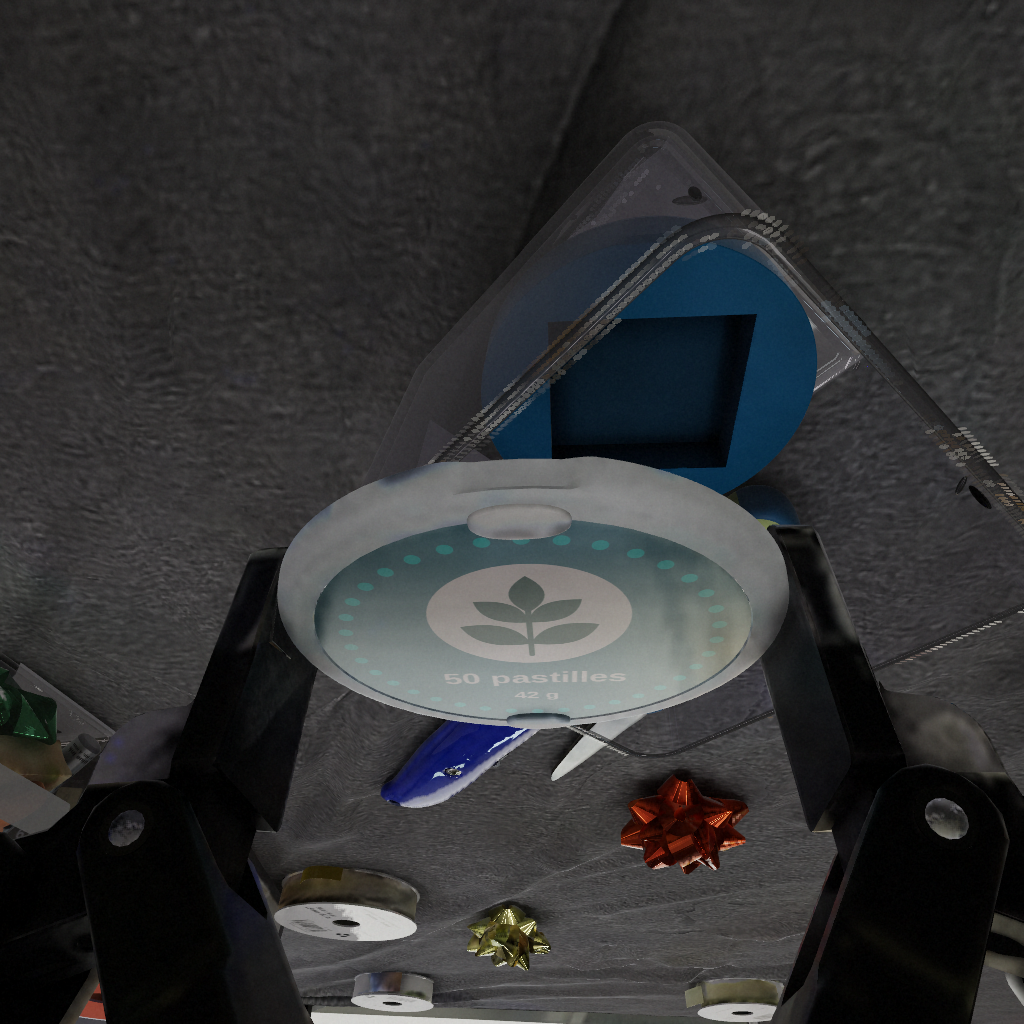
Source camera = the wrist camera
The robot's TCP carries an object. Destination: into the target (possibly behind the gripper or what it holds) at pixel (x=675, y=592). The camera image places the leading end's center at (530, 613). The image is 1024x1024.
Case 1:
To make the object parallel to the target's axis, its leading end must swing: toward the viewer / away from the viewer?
away
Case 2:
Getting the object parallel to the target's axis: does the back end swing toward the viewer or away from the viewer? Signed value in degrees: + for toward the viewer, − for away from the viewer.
+9
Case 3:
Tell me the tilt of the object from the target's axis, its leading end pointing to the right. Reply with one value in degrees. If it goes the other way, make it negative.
0
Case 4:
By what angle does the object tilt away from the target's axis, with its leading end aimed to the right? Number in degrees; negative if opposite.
0
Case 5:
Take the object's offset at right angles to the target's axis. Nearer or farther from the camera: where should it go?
farther
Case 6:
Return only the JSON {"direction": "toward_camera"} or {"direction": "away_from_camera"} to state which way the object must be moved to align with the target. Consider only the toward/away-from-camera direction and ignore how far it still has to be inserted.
{"direction": "away_from_camera"}
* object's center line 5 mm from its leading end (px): (531, 642)
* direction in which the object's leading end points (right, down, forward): [0.01, -0.80, 0.60]
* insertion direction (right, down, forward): [0.04, -0.70, 0.71]
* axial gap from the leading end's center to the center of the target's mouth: 12 mm
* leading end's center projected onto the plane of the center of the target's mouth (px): (532, 557)
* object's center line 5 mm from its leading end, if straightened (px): (530, 639)
